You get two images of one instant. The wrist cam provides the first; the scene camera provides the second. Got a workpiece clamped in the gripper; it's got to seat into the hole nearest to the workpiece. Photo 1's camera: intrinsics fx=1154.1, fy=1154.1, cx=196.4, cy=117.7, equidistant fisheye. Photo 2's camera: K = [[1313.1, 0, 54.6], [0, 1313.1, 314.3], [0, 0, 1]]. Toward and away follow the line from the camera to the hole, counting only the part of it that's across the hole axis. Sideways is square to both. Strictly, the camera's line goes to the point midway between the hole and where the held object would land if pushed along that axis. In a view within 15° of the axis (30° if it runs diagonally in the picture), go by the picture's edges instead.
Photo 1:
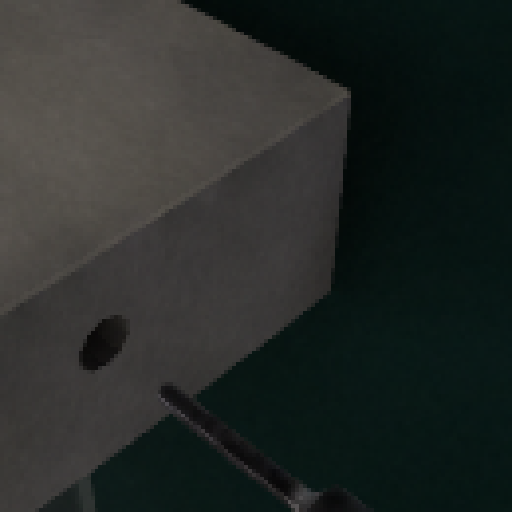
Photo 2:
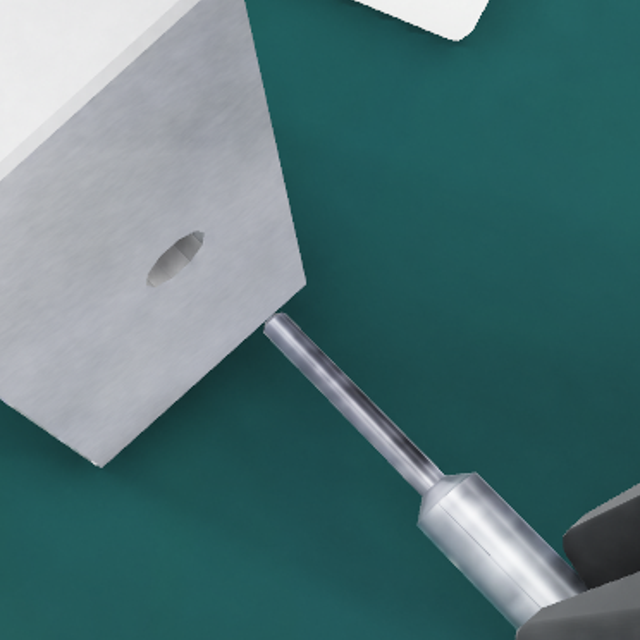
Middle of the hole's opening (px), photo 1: (104, 343)
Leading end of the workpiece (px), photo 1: (162, 390)
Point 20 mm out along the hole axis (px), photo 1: (255, 461)
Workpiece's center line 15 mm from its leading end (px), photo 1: (283, 486)
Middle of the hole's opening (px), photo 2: (175, 259)
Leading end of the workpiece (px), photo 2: (270, 319)
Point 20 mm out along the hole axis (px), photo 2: (345, 436)
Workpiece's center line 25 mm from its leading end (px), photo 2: (506, 560)
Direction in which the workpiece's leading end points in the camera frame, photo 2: [-0.62, -0.69, 0.36]
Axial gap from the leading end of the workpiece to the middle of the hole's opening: 9.4 mm
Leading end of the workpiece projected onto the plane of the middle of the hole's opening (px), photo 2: (191, 238)
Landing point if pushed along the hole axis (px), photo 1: (93, 335)

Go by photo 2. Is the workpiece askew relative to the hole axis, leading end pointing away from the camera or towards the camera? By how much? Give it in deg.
Away, 1 deg

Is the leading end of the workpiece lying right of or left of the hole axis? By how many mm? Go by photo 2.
Right, 2.1 mm

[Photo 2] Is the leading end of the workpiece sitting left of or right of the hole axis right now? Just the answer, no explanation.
Right
